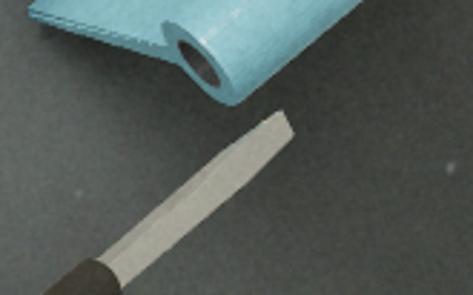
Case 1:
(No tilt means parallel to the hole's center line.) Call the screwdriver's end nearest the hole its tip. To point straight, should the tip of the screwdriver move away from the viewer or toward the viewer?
toward
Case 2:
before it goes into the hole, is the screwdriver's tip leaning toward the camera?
no
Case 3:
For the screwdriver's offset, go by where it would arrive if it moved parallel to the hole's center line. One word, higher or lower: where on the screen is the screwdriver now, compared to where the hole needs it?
lower
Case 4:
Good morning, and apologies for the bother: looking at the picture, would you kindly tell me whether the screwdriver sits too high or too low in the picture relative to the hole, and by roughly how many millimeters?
Too low, by 11.7 mm
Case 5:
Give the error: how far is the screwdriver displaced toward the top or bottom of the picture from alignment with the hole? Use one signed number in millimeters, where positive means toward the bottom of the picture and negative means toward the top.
+11.7 mm
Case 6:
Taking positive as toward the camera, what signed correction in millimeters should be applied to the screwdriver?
-13.6 mm
